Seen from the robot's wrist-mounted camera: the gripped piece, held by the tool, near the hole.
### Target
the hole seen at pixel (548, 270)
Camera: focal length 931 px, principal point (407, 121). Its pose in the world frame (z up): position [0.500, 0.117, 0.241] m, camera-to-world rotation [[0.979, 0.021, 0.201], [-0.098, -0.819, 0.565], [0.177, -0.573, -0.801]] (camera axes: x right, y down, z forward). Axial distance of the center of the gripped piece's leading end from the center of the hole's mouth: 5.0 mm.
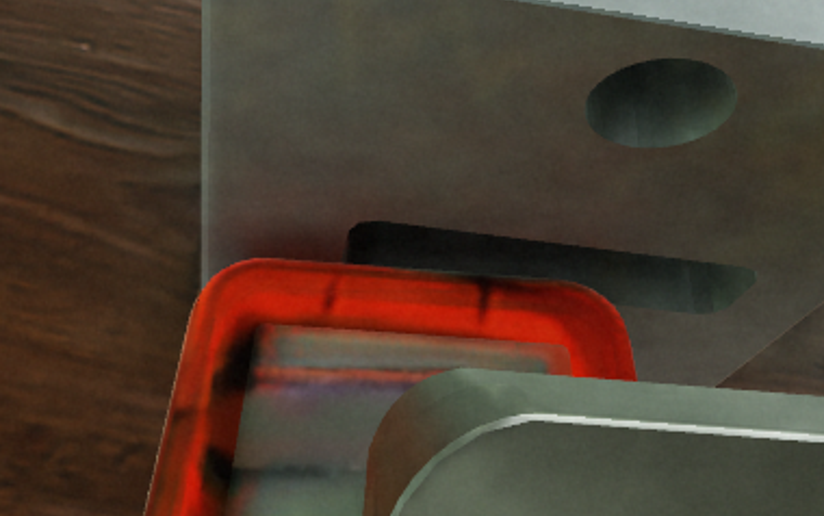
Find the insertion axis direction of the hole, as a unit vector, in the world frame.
[0.14, 0.99, 0.00]

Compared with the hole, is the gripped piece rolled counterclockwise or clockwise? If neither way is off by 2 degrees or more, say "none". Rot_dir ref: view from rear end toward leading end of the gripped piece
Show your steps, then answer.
Across its leading end, its midline runs from (241, 280) to (579, 304)
Matched to the hole, that would run from (241, 269) to (574, 314)
So it's rolled about 6° counterclockwise
=> counterclockwise

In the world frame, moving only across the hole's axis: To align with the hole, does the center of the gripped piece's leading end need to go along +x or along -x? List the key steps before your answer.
Move right ≈ 27.4 mm, along [0.96, -0.14, 0.24]
Move farther from the camera ≈ 0.1 mm, along [0.24, -0.03, -0.97]
x: 27.4 × 0.96 + 0.1 × 0.24 = 26.3 mm
=> +x

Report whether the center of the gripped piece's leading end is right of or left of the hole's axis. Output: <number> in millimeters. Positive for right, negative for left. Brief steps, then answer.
Leading end at (411, 292), hole at (548, 270)
Gap along the axis ≈ 5.0 mm
Pushed straight in, it lands at (412, 269)
Its miss has a component of 136.3 px left
Scale that way ≈ 4.98 px/mm
Offset = 136.3 / 4.98 = 27.4 mm
=> -27.4

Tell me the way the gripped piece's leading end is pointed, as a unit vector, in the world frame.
[0.16, 0.97, -0.19]

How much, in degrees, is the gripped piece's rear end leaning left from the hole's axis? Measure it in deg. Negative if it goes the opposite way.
-2

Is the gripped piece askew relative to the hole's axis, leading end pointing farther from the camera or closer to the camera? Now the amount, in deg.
farther, 11 degrees

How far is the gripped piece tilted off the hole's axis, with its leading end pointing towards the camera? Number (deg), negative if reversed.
-11

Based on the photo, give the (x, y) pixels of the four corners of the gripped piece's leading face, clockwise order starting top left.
(239, 249), (589, 275), (569, 331), (242, 308)

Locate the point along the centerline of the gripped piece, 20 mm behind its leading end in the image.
(409, 381)

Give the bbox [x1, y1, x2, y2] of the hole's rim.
[337, 217, 768, 316]

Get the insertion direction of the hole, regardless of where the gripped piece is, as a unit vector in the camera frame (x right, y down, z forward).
[0.04, -0.81, 0.59]

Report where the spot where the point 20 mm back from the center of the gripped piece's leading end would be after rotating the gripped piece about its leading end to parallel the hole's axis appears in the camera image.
(407, 390)
